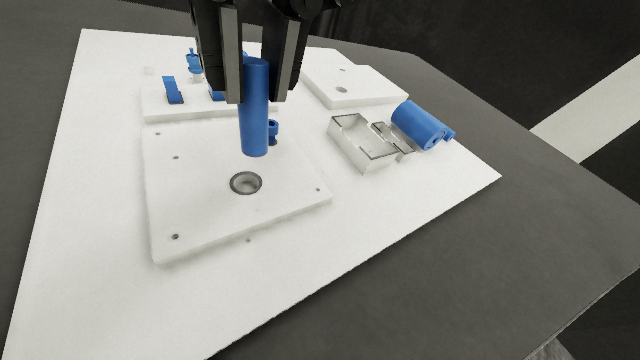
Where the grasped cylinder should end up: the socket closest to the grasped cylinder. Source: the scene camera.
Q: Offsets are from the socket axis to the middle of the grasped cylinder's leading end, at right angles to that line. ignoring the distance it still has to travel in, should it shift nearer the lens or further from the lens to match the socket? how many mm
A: nearer the lens, 4.8 mm
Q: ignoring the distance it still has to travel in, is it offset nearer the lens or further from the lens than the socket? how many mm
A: further from the lens, 4.8 mm
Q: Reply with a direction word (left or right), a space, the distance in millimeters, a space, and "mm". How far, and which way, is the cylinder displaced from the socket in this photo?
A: right 6.3 mm
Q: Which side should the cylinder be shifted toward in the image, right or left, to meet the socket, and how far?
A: Left, 6.3 mm
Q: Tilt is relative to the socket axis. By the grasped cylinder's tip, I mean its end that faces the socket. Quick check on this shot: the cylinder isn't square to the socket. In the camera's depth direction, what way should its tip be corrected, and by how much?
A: Away from the camera, 8°
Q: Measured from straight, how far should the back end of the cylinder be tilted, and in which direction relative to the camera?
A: 8°, toward the camera
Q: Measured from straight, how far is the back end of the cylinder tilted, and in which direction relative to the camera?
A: 8°, away from the camera
